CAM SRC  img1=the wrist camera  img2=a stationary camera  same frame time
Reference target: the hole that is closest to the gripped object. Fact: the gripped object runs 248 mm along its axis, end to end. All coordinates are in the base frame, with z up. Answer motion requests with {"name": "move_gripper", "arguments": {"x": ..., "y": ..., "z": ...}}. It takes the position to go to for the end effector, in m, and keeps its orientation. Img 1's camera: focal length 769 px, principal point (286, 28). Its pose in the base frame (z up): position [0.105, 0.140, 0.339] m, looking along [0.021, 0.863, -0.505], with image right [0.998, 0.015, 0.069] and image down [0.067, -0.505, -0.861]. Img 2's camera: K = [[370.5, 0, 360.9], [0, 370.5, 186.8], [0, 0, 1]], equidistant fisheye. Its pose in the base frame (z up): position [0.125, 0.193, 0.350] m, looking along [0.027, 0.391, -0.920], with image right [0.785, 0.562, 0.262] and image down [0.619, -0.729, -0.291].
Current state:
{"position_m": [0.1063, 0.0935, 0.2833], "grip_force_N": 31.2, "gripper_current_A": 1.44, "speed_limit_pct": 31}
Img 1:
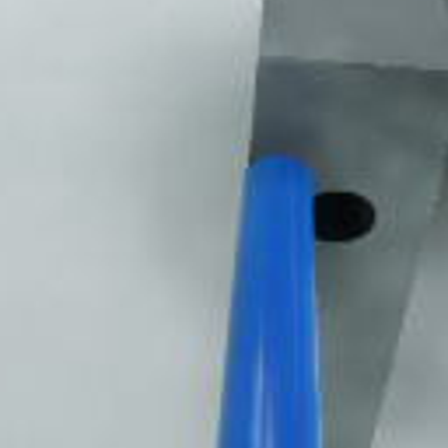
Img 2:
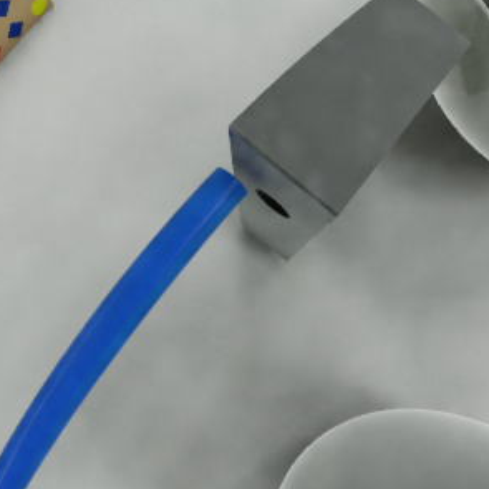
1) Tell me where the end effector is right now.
[0.1063, 0.0935, 0.2833]
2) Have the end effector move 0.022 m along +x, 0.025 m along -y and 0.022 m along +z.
{"name": "move_gripper", "arguments": {"x": 0.1283, "y": 0.0685, "z": 0.3053}}
